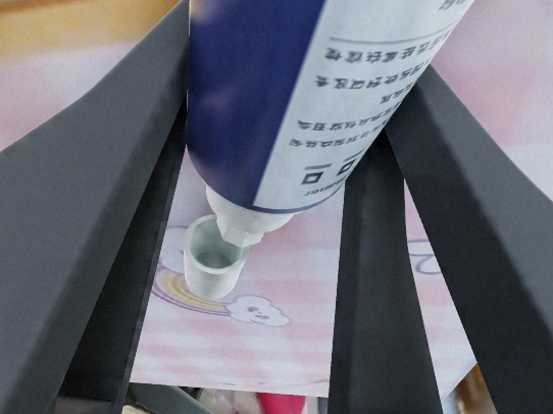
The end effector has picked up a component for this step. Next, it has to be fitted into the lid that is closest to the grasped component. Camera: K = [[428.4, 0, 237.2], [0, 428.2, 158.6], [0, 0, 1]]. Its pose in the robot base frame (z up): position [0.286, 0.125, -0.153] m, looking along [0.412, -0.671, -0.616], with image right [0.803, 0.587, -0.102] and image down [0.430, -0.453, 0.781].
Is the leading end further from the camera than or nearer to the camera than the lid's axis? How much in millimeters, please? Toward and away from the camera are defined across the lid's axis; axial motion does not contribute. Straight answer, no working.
Further, 4.1 mm
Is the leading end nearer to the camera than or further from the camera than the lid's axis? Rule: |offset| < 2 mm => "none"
Further
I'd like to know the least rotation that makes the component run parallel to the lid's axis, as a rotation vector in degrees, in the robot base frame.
[-6, -3, 1]
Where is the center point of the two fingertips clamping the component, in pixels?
[289, 39]
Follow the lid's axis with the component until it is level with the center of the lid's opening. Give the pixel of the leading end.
[239, 234]
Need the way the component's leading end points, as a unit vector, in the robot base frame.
[0.48, -0.87, -0.12]
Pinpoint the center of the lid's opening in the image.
[216, 242]
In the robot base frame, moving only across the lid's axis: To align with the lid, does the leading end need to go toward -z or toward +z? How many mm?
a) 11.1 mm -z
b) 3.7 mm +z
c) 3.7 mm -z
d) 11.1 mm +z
b
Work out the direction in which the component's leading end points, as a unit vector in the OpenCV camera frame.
[-0.12, 0.51, 0.85]
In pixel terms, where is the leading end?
[242, 223]
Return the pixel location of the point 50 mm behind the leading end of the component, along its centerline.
[278, 114]
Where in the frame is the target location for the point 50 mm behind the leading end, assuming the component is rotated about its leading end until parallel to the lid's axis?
[276, 89]
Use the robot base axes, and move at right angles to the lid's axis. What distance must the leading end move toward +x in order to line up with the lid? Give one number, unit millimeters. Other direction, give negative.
-5.2
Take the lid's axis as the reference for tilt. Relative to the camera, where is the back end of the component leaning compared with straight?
Toward the camera
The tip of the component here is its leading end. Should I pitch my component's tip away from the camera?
No.
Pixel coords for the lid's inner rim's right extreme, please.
[243, 248]
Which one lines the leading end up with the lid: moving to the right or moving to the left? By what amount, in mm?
Left, 5.7 mm
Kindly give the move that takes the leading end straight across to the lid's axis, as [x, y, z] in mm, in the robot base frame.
[-5.2, -3.0, 3.7]
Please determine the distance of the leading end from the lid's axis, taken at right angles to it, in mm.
7.1 mm
